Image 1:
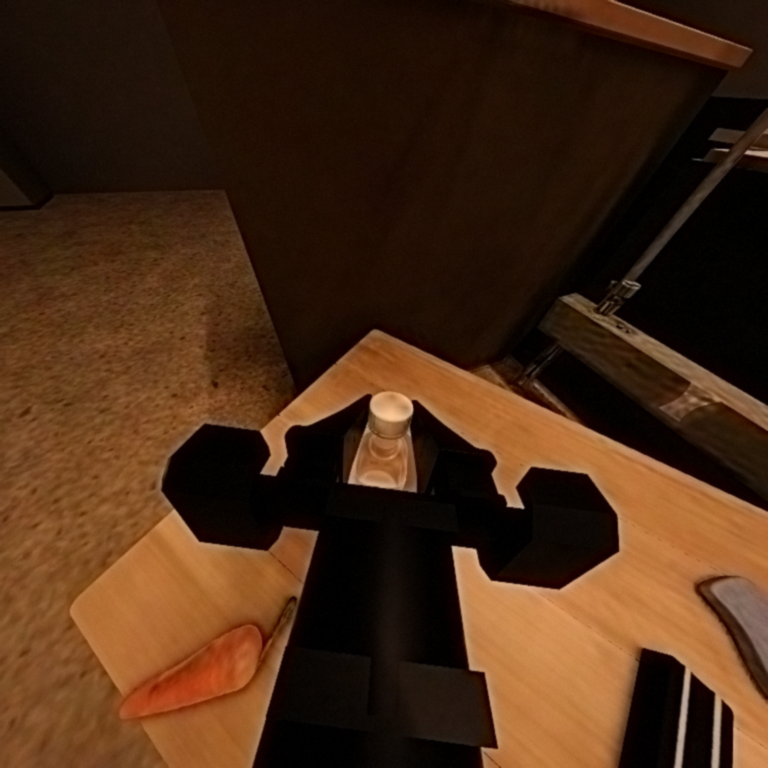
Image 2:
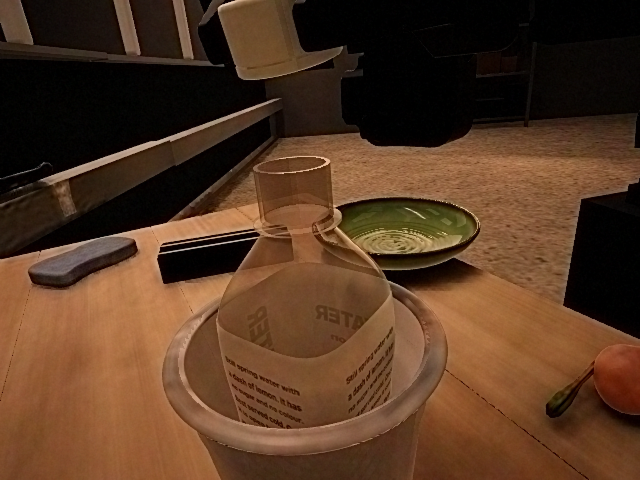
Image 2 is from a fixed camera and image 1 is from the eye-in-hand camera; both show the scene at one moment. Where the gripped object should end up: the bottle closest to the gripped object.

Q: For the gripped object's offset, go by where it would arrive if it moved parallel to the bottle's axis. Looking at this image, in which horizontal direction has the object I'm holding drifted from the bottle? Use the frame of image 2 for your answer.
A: To the right.
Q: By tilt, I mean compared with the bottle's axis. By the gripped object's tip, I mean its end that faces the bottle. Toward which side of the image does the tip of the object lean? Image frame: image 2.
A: Right
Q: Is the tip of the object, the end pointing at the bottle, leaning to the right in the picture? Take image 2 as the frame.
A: Yes
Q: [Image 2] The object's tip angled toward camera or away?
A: away
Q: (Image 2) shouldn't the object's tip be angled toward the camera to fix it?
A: yes
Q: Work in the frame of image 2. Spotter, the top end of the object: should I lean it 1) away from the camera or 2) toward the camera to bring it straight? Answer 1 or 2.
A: 1
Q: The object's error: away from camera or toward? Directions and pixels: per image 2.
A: Away from the camera.
